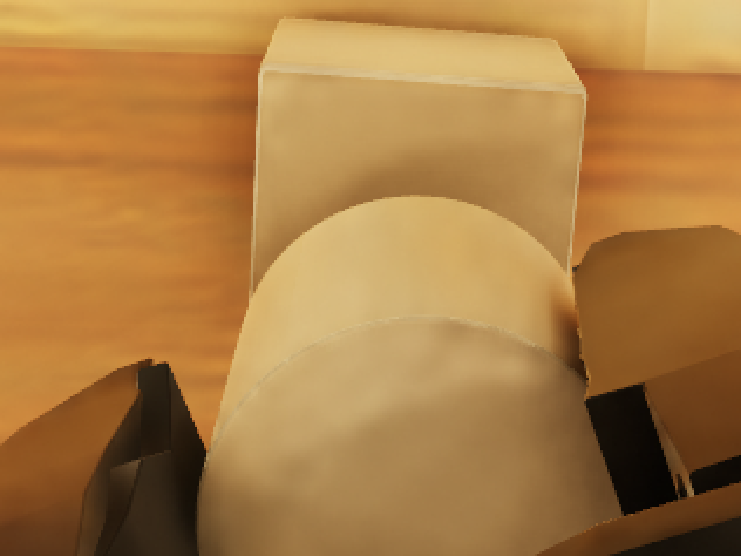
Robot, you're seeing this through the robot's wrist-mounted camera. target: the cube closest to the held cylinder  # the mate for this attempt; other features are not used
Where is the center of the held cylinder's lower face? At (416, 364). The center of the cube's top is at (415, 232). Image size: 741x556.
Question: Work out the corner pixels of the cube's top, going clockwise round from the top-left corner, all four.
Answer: (257, 62), (590, 88), (560, 389), (244, 372)
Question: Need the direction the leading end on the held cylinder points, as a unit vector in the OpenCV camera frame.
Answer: [-0.10, -0.30, 0.95]
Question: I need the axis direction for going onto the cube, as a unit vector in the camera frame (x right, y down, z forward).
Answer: [-0.11, -0.29, 0.95]
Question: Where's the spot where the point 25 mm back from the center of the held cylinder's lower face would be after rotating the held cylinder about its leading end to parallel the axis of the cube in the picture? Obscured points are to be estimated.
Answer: (423, 493)
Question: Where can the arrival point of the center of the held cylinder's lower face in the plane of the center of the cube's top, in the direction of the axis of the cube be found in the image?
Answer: (413, 292)
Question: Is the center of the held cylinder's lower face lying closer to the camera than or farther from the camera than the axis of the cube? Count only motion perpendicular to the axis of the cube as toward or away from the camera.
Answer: farther
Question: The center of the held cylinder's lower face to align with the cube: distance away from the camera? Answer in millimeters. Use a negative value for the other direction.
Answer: -5.8
